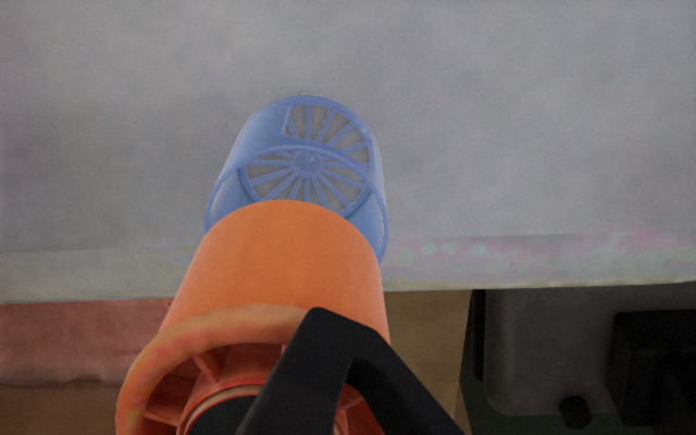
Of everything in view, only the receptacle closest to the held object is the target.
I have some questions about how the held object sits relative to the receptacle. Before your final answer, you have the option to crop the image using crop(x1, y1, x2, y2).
crop(100, 65, 470, 435)
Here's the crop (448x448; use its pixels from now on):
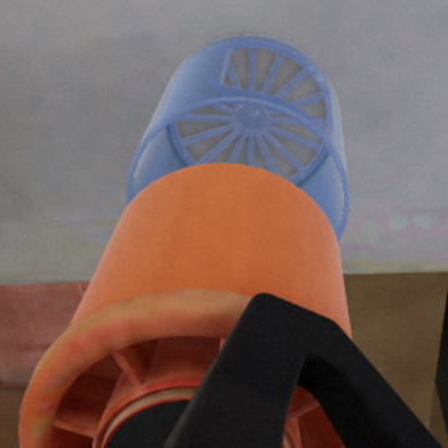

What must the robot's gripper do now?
Shift the held object 2 mm farther from the camera. Then slide it straight in.
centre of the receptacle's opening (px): (238, 202)
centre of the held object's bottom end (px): (226, 264)
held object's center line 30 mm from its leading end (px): (213, 352)
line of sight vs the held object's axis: 33°
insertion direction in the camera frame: [0.01, -0.46, 0.89]
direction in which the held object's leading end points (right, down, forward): [0.00, -0.47, 0.88]
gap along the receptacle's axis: 32 mm
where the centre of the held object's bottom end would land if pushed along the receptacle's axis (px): (237, 194)
